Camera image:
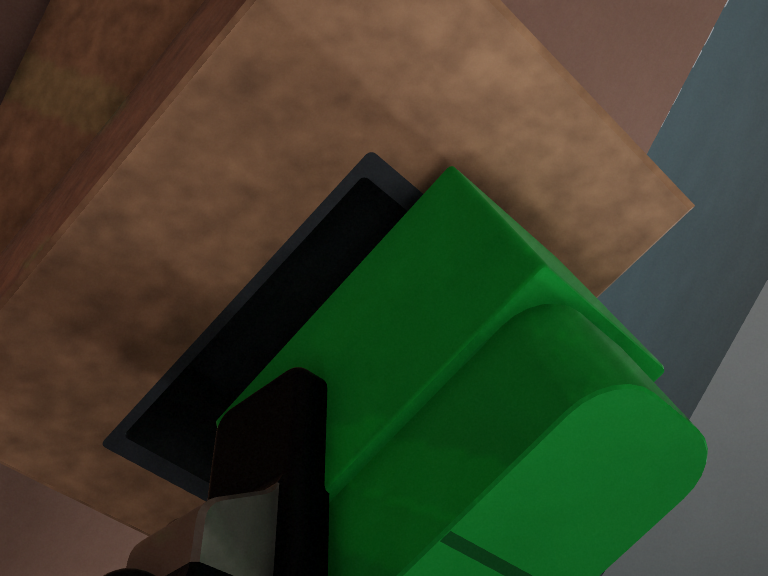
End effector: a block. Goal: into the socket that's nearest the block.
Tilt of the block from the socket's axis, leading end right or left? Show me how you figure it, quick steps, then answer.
Leading end at (389, 340)
50 mm back along its center line: (492, 536)
If it were straight, that would be at (457, 536)
The difference has a component of 35.0 px right
At about 7.41 px/mm, that's 35.0 / 7.41 = 4.7 mm
Its rear end leans asin(4.7 / 50) = 5° that way, so its leading end points left
Answer: Left
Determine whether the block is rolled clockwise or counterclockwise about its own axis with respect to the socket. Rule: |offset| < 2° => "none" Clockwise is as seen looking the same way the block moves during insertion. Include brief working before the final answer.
Across its leading end, its midline runs from (278, 456) to (508, 214)
Matched to the socket, that would run from (279, 456) to (507, 213)
So it's rolled about 0°
Answer: none
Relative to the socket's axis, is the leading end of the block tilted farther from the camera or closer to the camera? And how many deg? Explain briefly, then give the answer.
Leading end at (389, 340)
50 mm back along its center line: (492, 536)
If it were straight, that would be at (457, 536)
The difference has a component of 10.6 px farther from the camera
At about 5.28 px/mm, that's 10.6 / 5.28 = 2.0 mm
Its rear end leans asin(2.0 / 50) = 2° that way, so its leading end points closer to the camera
Answer: 2° closer
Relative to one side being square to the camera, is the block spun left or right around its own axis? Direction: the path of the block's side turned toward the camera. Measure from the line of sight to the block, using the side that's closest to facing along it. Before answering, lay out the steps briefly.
Across its leading end, its midline runs from (278, 456) to (508, 214)
Square to the camera, that would run from (237, 420) to (539, 260)
So it's rolled about 23° left
Answer: Left
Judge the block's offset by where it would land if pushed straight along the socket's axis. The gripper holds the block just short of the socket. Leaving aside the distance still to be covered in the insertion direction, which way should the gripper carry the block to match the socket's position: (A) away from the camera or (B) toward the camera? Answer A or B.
A
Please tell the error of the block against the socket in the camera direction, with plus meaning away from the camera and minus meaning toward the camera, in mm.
-3.3 mm
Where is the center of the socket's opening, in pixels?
(312, 363)
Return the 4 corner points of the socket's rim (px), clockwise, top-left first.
(363, 174), (503, 290), (271, 517), (122, 436)
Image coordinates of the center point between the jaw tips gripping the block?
(352, 435)
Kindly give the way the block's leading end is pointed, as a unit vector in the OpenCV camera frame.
[-0.28, -0.48, 0.83]
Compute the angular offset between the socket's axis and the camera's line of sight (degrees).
34
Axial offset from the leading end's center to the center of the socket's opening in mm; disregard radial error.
4.2 mm
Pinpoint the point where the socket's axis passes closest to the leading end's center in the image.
(315, 375)
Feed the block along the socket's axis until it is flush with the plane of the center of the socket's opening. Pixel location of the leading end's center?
(385, 328)
